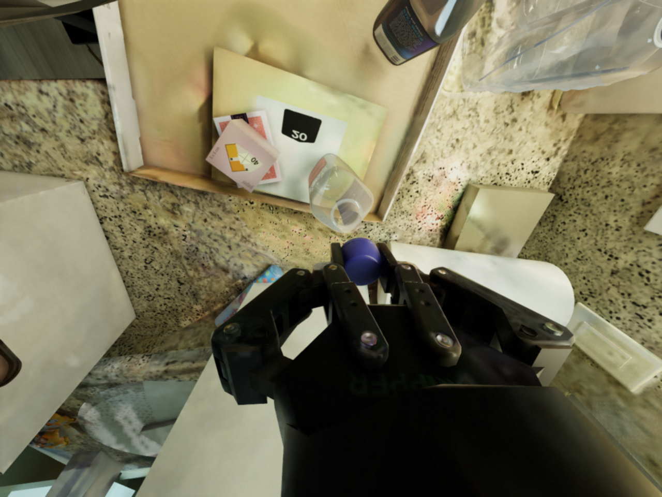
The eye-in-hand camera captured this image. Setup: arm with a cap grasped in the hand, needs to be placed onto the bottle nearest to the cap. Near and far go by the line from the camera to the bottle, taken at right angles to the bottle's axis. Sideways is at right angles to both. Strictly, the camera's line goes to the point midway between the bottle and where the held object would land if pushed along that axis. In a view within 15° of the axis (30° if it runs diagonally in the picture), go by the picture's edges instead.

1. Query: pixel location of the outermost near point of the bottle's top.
(345, 211)

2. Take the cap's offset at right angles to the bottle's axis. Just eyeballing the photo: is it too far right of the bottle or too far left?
It's too far left.

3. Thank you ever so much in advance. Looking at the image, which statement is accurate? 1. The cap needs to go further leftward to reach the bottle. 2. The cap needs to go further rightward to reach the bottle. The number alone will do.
2

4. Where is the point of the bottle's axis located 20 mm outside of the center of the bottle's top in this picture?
(353, 232)

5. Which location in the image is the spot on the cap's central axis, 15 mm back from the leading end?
(360, 265)

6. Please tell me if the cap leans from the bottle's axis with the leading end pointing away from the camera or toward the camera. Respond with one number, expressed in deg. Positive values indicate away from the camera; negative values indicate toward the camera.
-3

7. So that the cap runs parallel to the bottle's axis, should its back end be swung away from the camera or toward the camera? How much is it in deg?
3° toward

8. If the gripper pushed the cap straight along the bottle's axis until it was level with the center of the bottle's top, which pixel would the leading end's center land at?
(347, 225)

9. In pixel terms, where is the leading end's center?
(358, 252)

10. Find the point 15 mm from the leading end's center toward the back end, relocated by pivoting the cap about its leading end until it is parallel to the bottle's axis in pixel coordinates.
(362, 264)

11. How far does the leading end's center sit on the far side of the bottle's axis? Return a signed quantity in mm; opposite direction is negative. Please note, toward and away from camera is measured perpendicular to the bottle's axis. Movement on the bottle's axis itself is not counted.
+2.3

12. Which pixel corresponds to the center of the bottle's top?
(349, 222)

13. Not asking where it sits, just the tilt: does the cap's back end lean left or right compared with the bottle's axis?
left

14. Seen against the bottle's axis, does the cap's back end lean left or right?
left

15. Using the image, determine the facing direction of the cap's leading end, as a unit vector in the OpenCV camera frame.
[-0.02, -0.60, 0.80]

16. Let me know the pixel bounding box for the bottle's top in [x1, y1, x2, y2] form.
[337, 211, 361, 233]
